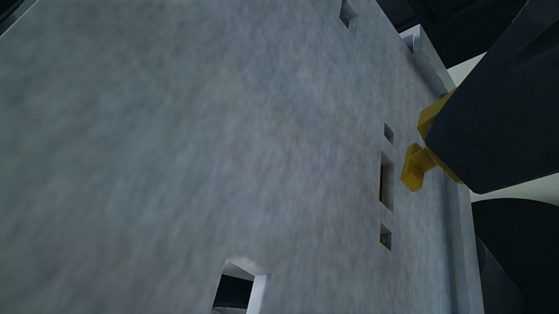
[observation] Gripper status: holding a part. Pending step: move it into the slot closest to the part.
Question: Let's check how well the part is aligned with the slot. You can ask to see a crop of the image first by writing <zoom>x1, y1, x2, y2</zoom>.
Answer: <zoom>320, 120, 460, 260</zoom>
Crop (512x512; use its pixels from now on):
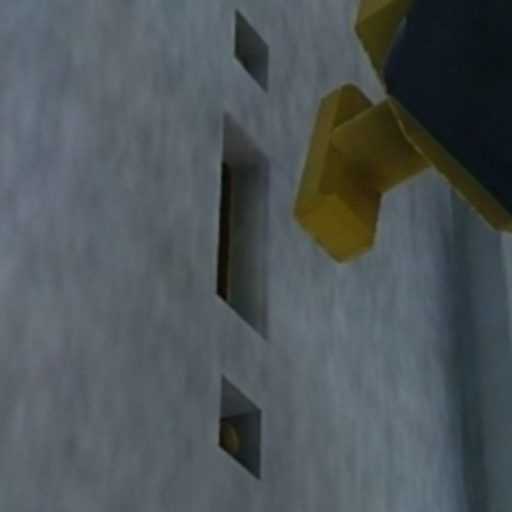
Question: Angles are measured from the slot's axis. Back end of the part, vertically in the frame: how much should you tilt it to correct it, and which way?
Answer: 13°, down
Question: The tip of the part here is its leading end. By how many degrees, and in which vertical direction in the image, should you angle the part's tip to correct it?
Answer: 13° up
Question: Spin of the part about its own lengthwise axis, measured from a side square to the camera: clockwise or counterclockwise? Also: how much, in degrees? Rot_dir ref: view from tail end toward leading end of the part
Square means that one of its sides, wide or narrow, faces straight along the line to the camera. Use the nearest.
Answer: 23 degrees counterclockwise
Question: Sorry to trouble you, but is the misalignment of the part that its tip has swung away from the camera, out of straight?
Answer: Yes
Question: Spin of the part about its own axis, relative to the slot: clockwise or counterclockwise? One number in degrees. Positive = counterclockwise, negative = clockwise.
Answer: -21
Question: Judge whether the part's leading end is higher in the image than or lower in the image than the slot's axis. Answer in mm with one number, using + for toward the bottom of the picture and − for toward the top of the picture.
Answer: -1.6
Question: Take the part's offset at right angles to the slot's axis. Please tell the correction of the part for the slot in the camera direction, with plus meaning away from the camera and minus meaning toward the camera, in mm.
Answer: +9.5 mm
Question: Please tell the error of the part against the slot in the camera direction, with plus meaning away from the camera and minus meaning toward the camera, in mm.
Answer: -9.5 mm
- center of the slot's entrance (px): (246, 221)
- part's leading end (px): (325, 181)
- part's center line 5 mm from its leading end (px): (371, 154)
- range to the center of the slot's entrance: 15.0 cm
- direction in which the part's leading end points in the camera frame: [-0.60, 0.49, 0.63]
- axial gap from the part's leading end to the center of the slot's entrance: 12.7 mm
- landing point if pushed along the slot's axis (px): (201, 217)
